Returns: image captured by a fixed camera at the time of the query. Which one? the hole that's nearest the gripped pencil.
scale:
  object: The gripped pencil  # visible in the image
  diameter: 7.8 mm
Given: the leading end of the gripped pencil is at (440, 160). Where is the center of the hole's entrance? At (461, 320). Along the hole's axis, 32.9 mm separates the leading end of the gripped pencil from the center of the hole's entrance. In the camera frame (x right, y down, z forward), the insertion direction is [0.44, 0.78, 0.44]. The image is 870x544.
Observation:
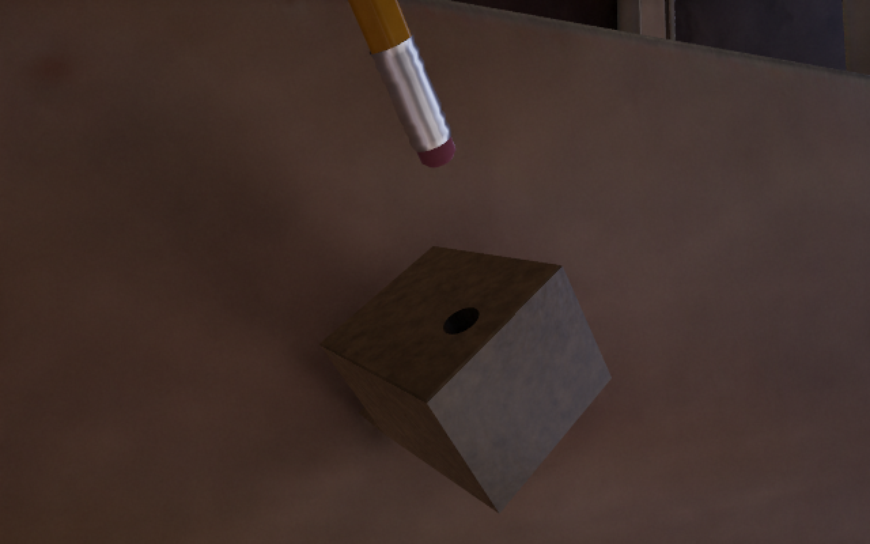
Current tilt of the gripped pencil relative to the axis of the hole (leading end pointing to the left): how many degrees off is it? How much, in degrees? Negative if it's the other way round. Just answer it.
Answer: 3
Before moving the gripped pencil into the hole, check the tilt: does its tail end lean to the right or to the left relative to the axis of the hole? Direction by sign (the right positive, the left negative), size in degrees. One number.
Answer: 3
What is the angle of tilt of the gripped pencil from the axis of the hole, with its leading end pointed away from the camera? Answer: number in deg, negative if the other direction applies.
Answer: 6
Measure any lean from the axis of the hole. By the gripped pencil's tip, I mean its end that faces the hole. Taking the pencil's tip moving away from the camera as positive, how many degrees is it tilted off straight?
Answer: 6°
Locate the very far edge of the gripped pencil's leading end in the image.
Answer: (436, 154)
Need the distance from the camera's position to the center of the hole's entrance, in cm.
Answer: 12.2 cm
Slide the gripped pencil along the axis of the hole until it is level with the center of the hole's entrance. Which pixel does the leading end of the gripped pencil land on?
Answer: (510, 298)
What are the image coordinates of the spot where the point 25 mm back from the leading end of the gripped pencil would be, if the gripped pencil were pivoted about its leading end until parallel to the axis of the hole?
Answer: (373, 27)
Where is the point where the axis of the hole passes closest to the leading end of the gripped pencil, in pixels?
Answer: (385, 188)
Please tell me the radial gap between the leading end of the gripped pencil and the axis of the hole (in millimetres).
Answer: 11.4 mm
